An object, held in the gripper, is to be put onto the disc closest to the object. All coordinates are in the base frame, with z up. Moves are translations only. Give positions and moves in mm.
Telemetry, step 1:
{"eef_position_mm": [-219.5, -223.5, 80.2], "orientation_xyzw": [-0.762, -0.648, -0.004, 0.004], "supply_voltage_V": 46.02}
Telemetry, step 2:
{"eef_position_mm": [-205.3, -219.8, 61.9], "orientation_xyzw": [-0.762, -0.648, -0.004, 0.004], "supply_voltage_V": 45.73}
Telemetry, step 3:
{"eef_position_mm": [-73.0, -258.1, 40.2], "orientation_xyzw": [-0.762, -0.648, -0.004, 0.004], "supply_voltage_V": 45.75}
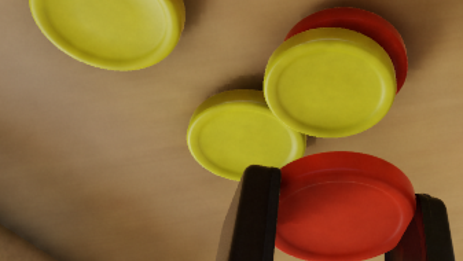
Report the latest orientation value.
[-0.762, -0.648, -0.004, 0.004]
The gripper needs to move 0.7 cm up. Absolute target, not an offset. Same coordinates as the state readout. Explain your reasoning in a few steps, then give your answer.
Now at [-73.0, -258.1, 40.2]
Move by [0.0, 0.0, 7.0]
x: -73.0 + 0.0 = -73.0
y: -258.1 + 0.0 = -258.1
z: 40.2 + 7.0 = 47.2
Answer: [-73.0, -258.1, 47.2]
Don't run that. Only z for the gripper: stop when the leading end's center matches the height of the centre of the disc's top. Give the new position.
[-73.0, -258.1, 13.5]
